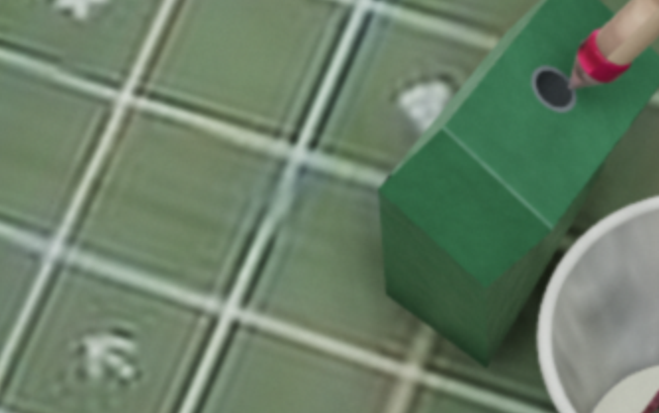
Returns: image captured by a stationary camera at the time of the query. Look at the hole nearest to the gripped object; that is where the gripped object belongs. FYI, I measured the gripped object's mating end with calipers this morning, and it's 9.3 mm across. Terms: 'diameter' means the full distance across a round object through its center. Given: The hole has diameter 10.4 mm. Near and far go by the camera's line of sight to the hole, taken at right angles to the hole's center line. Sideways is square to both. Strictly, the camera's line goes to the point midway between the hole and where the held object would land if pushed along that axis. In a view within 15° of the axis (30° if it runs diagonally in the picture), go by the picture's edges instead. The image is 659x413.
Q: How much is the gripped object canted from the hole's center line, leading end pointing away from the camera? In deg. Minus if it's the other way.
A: 0
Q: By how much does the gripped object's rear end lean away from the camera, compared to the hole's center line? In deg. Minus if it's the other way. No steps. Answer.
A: 0
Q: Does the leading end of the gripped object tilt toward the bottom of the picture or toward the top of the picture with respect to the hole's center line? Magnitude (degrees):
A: 0°
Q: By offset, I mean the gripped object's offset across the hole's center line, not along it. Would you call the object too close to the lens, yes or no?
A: Yes
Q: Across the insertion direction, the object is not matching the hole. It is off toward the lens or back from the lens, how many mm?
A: Toward the lens, 3.1 mm.
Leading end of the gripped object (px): (570, 88)
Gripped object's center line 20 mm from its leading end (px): (615, 45)
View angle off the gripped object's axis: 47°
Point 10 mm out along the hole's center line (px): (576, 68)
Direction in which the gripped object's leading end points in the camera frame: [-0.49, 0.49, 0.73]
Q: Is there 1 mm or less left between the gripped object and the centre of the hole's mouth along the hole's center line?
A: No
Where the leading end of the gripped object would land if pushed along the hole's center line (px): (554, 102)
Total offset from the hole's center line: 4.0 mm
